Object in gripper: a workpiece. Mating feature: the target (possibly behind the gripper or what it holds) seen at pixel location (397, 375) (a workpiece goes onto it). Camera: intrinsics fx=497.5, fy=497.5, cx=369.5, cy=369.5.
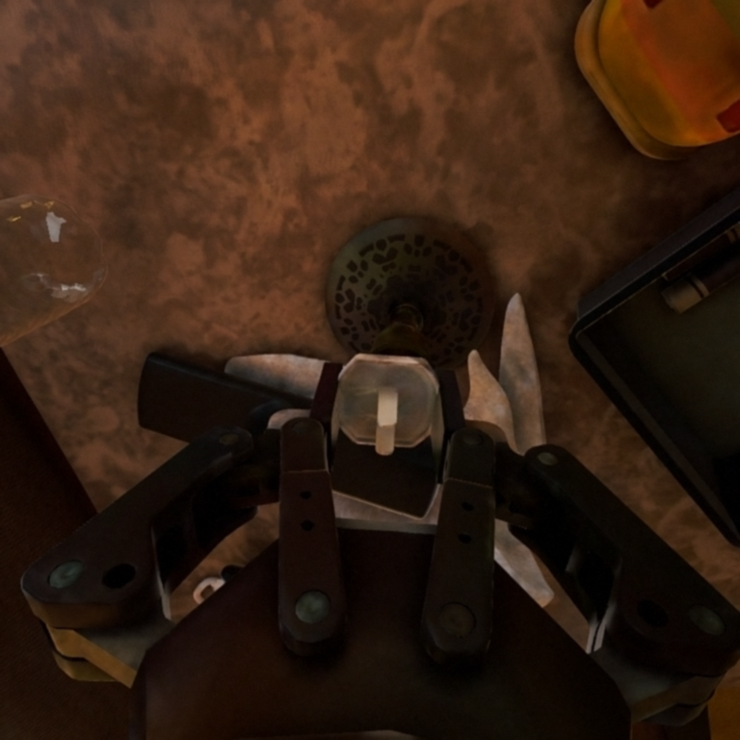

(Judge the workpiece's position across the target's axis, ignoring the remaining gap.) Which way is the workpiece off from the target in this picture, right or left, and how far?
Left, 2.3 mm

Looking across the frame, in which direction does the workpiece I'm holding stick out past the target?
To the left.

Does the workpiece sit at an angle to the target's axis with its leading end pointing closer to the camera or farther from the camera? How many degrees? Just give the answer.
12° closer

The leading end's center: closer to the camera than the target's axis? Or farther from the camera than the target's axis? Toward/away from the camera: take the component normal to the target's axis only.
closer

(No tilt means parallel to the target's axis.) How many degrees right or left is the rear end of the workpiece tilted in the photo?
5° right.

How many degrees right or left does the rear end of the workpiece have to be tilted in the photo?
5° left.

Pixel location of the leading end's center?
(387, 400)

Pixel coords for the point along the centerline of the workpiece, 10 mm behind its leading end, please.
(386, 420)

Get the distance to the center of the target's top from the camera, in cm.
20.3 cm

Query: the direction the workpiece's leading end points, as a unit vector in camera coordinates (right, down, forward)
[0.06, -0.63, 0.77]

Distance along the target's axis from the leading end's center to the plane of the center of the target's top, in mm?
31.1 mm

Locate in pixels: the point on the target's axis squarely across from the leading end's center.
(391, 416)

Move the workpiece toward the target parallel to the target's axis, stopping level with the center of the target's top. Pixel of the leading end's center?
(394, 360)

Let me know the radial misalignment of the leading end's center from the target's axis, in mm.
6.7
